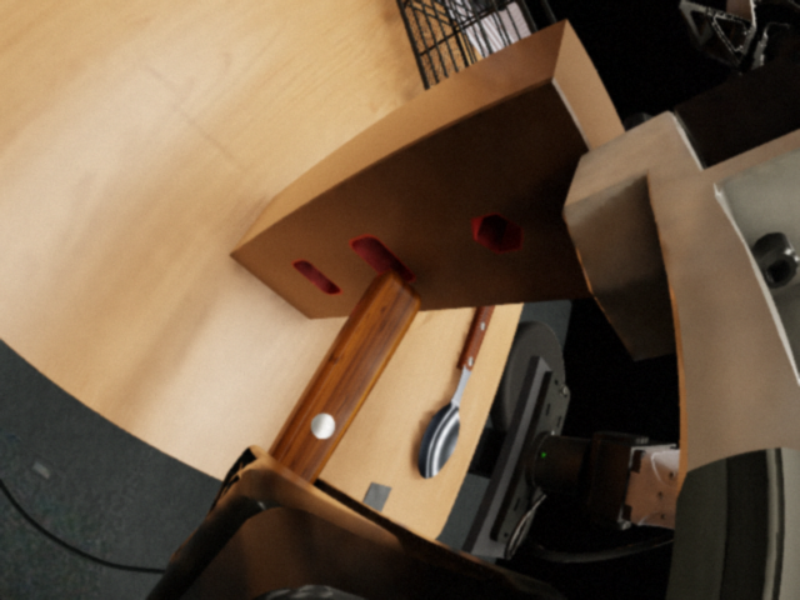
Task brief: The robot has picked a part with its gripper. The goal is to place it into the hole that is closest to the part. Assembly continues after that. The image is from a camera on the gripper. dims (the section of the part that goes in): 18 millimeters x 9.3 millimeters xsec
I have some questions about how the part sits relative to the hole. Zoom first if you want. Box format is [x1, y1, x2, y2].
[240, 180, 520, 460]
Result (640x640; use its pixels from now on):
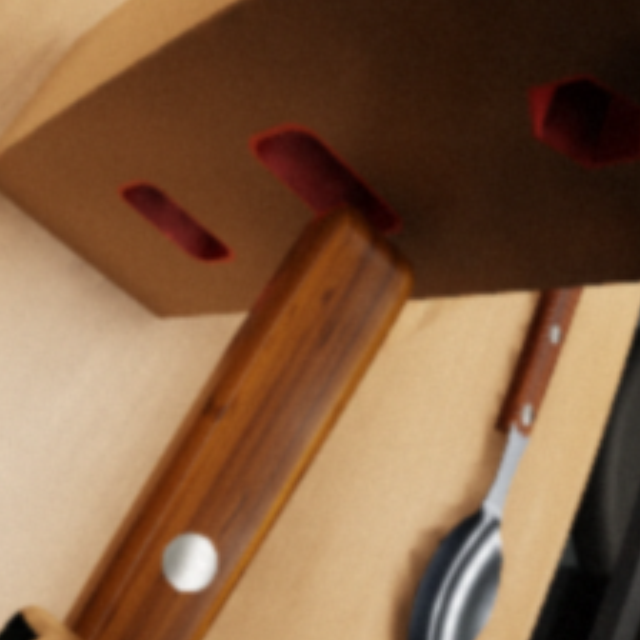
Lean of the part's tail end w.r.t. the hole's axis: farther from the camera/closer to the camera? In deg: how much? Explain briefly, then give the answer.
If it were straight, the part would be seen about 62° from end-on
It's seen about 58° from end-on
Its tail end leans 62 - 58 = 4° closer to the camera, so its leading end points farther from the camera
Answer: closer, 4°
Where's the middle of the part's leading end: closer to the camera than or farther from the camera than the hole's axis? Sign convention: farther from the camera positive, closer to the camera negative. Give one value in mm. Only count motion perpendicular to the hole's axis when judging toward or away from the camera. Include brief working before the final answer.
Leading end at (374, 234), hole at (325, 185)
Gap along the axis ≈ 2.5 mm
Pushed straight in, it lands at (381, 221)
Its miss has a component of 6.0 px farther from the camera
Scale that way ≈ 3.29 px/mm
Offset = 6.0 / 3.29 = 1.8 mm
Answer: +1.8
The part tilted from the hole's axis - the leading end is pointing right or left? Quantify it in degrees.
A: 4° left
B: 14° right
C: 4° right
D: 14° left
C
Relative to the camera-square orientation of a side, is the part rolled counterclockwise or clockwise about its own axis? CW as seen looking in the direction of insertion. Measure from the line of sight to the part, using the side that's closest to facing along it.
clockwise
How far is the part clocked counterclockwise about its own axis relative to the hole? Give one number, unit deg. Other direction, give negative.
+10
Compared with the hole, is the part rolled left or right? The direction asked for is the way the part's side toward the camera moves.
left
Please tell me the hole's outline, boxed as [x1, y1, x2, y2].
[245, 124, 406, 237]
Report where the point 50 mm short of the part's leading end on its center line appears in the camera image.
(199, 522)
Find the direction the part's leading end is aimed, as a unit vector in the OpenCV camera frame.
[0.45, -0.75, 0.49]
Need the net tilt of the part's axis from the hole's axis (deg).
6°
